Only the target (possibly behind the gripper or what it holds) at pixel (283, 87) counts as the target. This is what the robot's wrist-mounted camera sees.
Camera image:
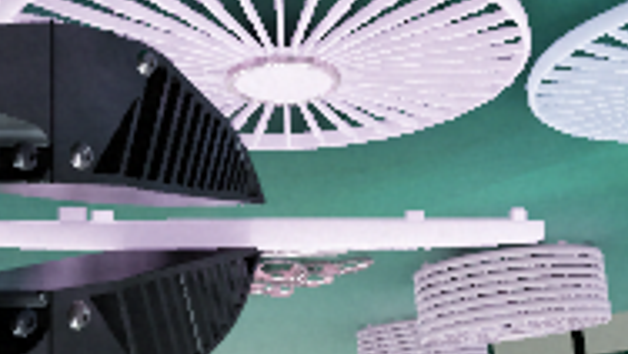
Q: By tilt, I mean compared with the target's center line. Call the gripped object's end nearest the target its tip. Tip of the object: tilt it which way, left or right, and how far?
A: 4° to the left

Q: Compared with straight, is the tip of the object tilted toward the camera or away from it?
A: The tip is tilted 14° toward the camera.
